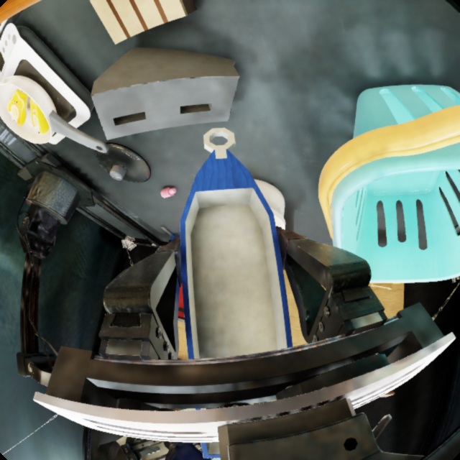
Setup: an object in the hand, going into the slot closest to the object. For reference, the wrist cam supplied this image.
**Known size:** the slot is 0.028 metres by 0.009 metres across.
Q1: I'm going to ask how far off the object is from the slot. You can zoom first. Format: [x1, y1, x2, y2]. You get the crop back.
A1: [150, 70, 320, 240]
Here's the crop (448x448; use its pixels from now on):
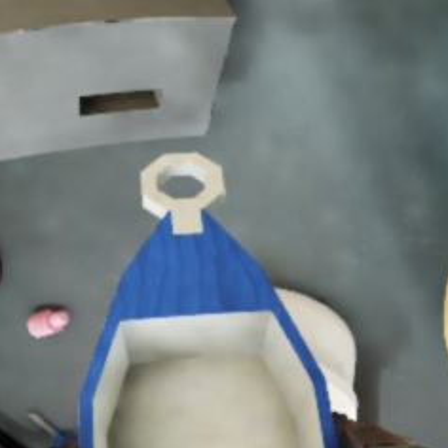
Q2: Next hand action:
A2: Swing the object's tail end 10° right and 6° away from the camera, pivoting on its leading end. Roll it 8° clockwise, as seen from its tail end. Shift the object 12 mm left and 10 mm towards the camera. Then push it straight in.
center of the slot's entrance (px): x=120, y=102
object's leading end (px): x=179, y=159
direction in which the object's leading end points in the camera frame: [-0.10, -0.93, 0.34]
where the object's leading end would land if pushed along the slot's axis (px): x=161, y=109
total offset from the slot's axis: 16 mm
